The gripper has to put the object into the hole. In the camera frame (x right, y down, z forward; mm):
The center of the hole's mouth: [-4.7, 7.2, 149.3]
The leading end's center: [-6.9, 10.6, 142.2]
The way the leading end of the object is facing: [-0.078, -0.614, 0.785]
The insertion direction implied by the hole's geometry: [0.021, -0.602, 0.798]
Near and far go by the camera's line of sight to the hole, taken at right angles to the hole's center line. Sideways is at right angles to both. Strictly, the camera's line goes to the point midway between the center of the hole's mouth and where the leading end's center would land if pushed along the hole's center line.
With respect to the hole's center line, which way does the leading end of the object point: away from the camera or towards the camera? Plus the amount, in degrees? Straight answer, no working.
1 degree towards

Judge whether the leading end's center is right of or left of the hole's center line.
left

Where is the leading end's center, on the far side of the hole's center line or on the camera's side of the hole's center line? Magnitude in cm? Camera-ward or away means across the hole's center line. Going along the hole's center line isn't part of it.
0.1 cm to the camera's side

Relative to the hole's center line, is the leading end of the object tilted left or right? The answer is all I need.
left
